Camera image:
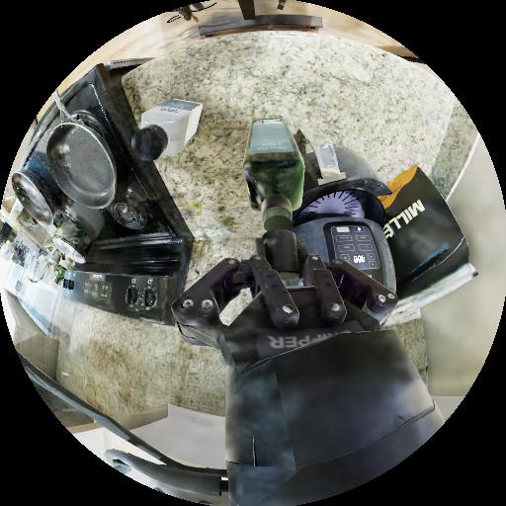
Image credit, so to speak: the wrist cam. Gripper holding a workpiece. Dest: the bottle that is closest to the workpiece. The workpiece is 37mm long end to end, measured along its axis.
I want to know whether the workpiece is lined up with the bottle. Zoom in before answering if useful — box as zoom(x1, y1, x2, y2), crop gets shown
zoom(220, 190, 320, 290)
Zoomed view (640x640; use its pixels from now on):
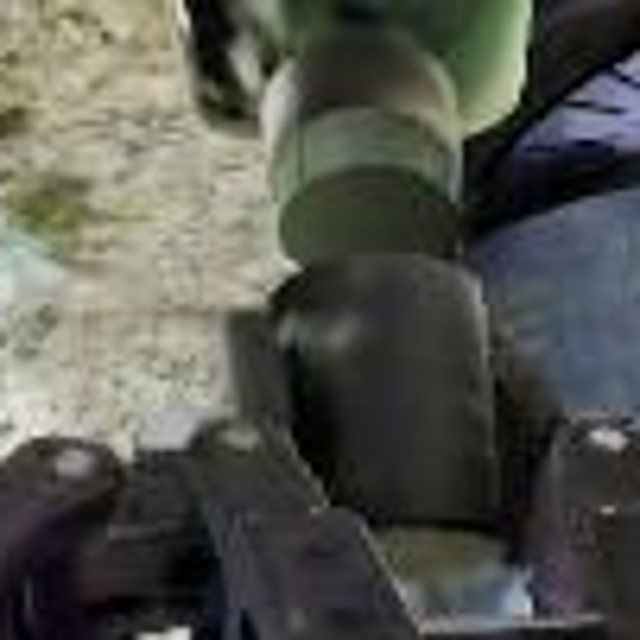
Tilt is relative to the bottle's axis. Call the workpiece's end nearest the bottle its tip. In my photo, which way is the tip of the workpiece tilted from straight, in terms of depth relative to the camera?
Toward the camera
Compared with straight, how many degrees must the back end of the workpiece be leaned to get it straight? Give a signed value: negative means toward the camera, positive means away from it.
-11°
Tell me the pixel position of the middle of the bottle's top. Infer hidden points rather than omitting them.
(368, 229)
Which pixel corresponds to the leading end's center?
(374, 305)
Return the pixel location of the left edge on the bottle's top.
(276, 235)
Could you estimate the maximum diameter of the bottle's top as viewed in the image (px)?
184
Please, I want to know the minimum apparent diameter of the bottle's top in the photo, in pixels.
123
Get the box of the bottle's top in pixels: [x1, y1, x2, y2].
[276, 163, 460, 287]
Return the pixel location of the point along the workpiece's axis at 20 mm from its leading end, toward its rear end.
(383, 435)
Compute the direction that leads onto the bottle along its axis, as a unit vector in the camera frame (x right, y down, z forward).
[0.04, -0.84, 0.54]
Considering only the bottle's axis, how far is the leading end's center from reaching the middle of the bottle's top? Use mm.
13.3 mm
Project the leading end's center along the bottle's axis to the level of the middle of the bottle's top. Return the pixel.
(370, 236)
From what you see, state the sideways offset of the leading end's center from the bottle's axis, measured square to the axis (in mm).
1.6
